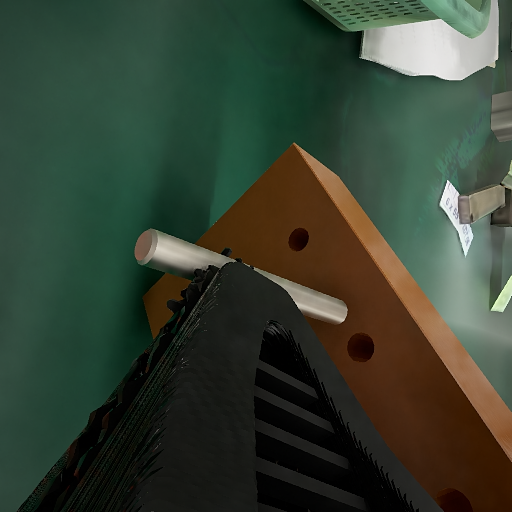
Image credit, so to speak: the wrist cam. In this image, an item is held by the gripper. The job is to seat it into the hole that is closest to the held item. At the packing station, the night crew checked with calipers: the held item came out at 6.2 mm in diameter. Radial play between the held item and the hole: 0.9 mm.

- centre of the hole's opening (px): [360, 347]
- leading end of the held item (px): [337, 312]
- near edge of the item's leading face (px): [348, 315]
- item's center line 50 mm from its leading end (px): [168, 254]
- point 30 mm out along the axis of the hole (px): [295, 332]
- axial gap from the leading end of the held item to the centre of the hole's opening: 16 mm
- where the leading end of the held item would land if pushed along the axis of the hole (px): [368, 322]

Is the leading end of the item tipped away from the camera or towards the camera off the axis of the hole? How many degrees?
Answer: towards, 3.9 deg

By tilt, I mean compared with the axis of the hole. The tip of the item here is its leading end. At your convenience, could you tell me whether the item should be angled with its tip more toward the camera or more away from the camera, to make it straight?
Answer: Away

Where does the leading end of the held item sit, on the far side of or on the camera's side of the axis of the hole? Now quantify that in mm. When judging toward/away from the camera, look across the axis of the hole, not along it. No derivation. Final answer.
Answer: 0 mm

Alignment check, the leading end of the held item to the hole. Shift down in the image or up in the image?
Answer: down

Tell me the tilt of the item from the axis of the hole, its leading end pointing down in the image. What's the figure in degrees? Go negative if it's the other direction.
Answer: 0.7
